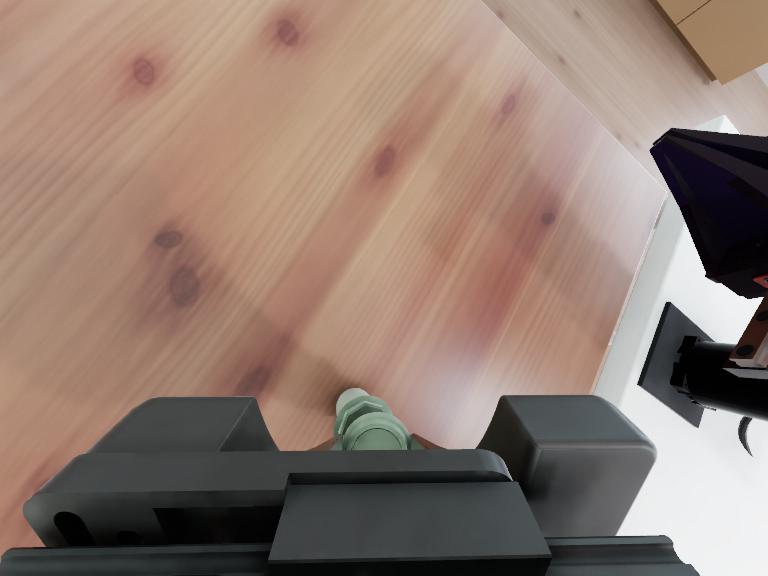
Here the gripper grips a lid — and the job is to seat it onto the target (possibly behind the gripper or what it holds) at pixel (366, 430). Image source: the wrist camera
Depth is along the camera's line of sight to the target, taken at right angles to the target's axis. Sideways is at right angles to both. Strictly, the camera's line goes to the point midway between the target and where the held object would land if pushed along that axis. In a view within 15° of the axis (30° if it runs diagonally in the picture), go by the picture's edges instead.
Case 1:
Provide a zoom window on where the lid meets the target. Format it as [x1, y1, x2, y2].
[310, 340, 450, 480]
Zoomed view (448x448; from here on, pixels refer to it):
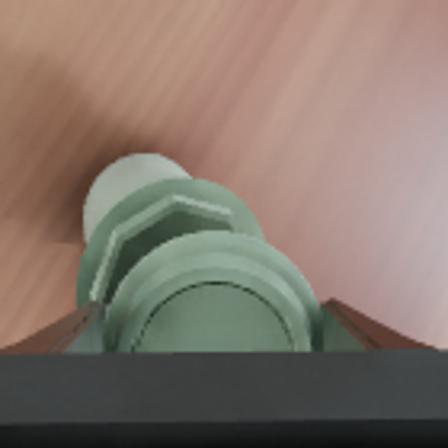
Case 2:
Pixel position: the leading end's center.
x=214, y=343
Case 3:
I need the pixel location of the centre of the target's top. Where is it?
x=180, y=288
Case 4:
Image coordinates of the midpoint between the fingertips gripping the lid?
x=209, y=323
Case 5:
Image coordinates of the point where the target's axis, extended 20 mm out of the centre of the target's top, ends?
x=210, y=347
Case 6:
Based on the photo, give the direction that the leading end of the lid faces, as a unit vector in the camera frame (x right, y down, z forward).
[-0.03, 0.05, 1.00]
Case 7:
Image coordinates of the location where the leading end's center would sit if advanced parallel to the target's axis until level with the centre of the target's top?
x=192, y=303
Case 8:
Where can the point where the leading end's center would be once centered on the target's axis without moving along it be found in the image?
x=200, y=328
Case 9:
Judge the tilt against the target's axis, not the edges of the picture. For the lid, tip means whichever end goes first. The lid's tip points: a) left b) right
b
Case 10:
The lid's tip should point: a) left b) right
a
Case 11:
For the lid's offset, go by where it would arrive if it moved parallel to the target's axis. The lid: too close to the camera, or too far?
Too far
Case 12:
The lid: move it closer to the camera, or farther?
Closer
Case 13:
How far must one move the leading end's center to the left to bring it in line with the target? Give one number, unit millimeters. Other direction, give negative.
0.7
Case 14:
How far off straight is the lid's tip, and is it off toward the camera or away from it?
7°, away from the camera
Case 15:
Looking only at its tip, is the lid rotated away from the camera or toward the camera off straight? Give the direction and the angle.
Away from the camera, 7°
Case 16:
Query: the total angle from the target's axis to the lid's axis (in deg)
15°
